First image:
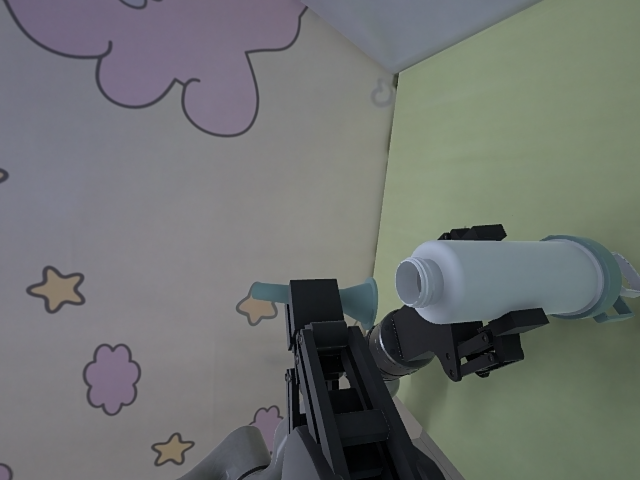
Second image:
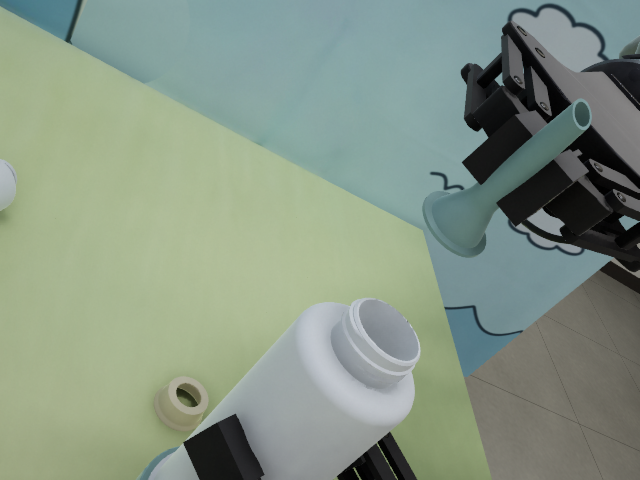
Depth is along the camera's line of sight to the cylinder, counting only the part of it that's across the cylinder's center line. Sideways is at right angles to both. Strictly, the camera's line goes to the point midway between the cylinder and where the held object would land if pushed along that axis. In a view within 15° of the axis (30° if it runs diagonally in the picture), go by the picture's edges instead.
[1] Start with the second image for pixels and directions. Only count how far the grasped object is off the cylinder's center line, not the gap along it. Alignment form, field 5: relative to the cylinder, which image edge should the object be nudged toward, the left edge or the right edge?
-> Right edge

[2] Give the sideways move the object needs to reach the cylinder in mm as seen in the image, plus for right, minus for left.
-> +7.8 mm

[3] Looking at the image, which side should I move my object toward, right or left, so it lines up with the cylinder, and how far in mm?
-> Right, 7.8 mm

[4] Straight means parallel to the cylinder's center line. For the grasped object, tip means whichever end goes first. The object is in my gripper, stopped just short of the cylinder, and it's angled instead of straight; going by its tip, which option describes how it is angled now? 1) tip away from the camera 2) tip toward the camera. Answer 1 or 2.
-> 1

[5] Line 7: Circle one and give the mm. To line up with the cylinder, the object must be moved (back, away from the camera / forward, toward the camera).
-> Forward, toward the camera, 15.3 mm

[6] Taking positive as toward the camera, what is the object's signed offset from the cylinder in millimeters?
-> -15.3 mm

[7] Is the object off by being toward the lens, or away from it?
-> Away from the lens, 15.3 mm.
